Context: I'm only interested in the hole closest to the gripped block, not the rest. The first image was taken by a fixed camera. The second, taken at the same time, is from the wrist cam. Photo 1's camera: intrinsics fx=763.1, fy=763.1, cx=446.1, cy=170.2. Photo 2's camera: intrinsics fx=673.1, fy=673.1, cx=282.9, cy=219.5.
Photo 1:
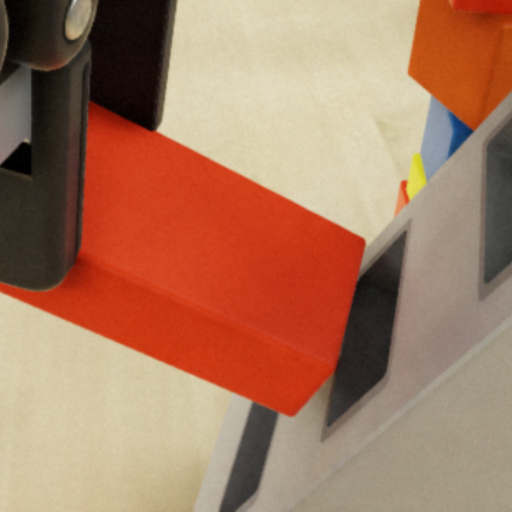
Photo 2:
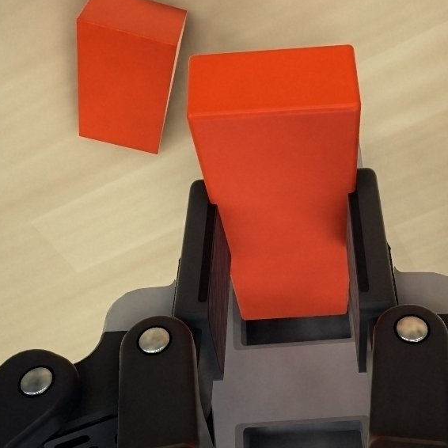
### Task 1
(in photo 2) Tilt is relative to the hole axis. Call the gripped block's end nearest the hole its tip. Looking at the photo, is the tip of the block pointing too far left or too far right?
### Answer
It's pointing too far left.

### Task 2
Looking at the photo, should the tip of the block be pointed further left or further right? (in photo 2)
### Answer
It should be pointed further right.

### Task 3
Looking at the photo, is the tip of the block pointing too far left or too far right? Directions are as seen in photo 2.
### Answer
It's pointing too far left.

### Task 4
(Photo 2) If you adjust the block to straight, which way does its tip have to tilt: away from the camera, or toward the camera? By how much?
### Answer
Away from the camera, 3 degrees

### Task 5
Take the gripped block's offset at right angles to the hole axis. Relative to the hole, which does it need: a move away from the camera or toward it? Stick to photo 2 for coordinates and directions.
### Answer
toward

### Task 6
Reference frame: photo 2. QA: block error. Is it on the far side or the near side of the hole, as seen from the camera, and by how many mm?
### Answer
Far side, 4 mm
